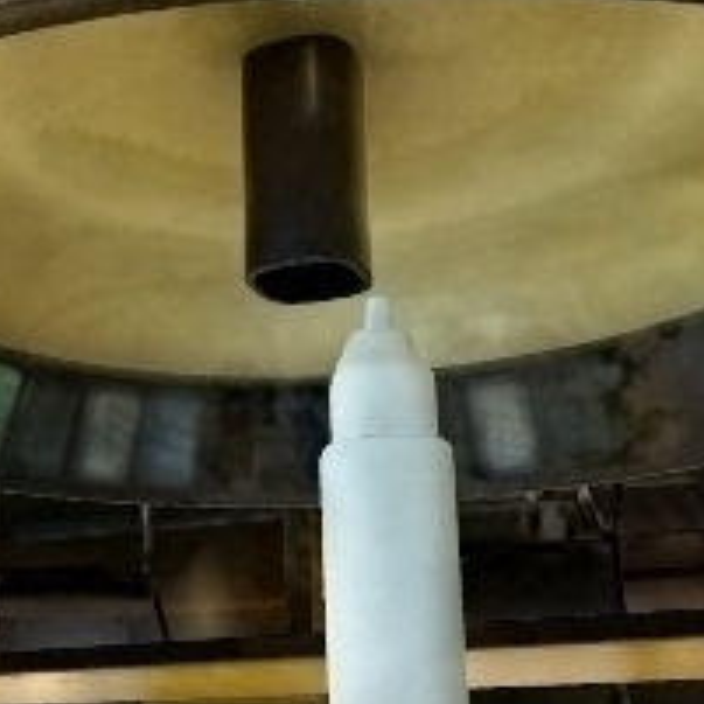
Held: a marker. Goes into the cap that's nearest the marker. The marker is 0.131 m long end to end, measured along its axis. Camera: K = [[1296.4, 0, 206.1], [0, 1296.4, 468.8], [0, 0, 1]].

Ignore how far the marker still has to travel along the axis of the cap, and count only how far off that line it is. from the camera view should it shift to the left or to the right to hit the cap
to the left
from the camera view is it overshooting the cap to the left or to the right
to the right
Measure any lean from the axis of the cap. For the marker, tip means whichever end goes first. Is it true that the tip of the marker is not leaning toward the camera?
Yes
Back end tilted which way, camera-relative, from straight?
Toward the camera.
